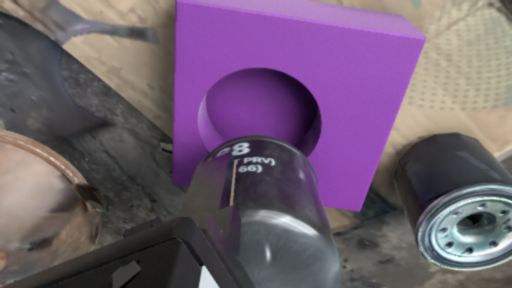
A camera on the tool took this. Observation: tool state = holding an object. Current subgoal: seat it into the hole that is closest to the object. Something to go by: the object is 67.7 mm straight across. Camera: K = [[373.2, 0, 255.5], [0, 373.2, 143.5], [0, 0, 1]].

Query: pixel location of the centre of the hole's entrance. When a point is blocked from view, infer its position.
[259, 126]
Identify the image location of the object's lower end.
[255, 190]
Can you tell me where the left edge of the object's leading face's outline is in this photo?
[193, 186]
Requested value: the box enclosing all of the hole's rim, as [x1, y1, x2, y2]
[197, 68, 321, 175]
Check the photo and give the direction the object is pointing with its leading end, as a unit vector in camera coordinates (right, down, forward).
[-0.01, -0.41, 0.91]
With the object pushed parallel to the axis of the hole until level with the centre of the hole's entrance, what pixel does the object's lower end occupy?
[257, 165]
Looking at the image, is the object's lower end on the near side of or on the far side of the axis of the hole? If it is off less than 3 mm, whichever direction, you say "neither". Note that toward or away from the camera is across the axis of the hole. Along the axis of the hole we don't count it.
far side
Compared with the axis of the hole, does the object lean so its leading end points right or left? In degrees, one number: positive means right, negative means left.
-3
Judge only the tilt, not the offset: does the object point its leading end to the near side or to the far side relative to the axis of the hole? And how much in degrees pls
8° to the far side
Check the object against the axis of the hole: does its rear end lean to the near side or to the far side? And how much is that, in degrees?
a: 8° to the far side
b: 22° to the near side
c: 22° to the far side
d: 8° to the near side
d
